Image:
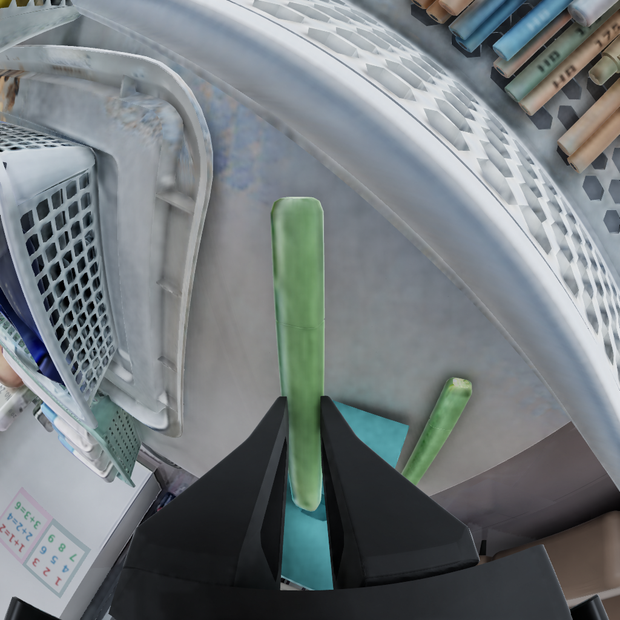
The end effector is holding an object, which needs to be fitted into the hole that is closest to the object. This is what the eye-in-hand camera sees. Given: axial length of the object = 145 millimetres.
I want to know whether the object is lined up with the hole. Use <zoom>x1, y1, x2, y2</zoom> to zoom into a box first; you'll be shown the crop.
<zoom>250, 430, 360, 540</zoom>
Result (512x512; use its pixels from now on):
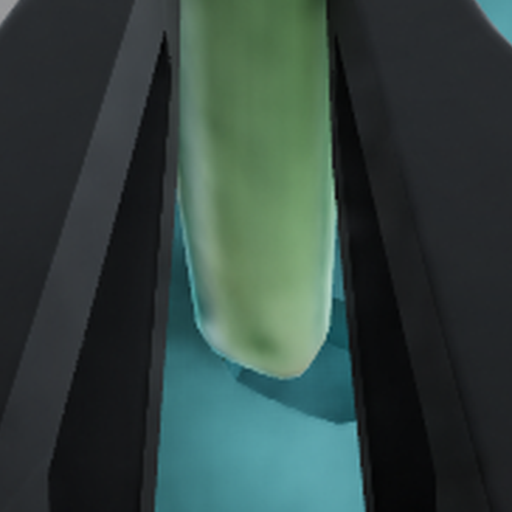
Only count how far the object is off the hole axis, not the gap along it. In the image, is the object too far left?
Yes
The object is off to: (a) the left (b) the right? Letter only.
a
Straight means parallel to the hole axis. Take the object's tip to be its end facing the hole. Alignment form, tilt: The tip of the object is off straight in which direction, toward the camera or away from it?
The tip is off straight by 12.4° toward the camera.
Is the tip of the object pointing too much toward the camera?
Yes
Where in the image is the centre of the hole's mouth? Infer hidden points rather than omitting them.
(313, 352)
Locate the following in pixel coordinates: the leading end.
(264, 343)
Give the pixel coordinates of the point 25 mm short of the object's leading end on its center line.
(258, 221)
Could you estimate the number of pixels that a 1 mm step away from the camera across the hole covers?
7.9
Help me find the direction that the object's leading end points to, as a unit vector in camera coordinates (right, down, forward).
[0.01, 0.91, 0.41]
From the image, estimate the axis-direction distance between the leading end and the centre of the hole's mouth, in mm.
3.3
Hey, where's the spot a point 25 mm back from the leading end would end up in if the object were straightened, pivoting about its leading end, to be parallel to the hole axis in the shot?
(258, 267)
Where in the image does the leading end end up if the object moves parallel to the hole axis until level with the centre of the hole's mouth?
(264, 352)
